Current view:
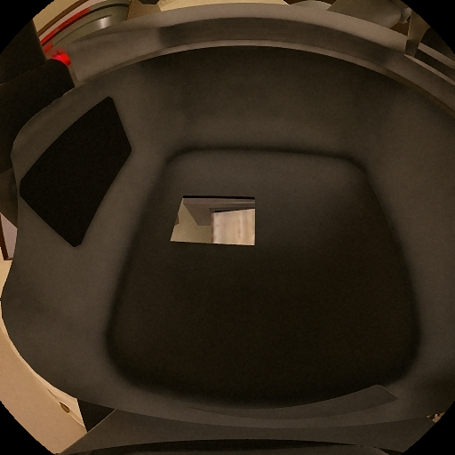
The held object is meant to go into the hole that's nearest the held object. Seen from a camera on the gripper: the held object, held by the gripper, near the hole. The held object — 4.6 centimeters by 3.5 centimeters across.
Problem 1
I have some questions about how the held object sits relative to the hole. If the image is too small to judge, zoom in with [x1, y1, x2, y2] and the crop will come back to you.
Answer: [150, 150, 290, 290]
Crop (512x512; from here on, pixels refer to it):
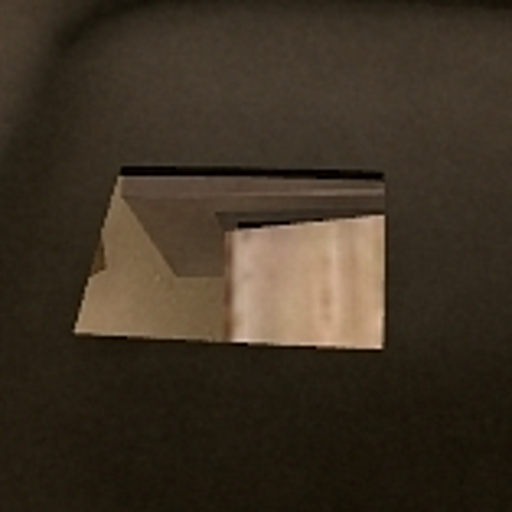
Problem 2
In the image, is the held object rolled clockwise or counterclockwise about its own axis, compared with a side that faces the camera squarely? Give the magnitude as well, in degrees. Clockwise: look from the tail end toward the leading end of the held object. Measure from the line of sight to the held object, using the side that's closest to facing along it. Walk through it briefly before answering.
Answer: Across its leading end, its midline runs from (250,257) to (455,238)
Square to the camera, that would run from (246,252) to (454,244)
So it's rolled about 9° counterclockwise
Final answer: 9° counterclockwise
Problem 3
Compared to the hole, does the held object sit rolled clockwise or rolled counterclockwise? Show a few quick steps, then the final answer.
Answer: Across its leading end, its midline runs from (250,257) to (455,238)
Matched to the hole, that would run from (245,250) to (453,245)
So it's rolled about 12° counterclockwise
Final answer: Counterclockwise
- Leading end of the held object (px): (350,247)
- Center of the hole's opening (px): (335,241)
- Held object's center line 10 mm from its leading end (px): (352,291)
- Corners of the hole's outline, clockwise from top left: (214,211), (457,208), (431,265), (236,267)
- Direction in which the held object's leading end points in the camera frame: [-0.01, -0.96, 0.28]
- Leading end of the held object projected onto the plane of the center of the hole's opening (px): (350,236)
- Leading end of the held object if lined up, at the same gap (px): (335,252)
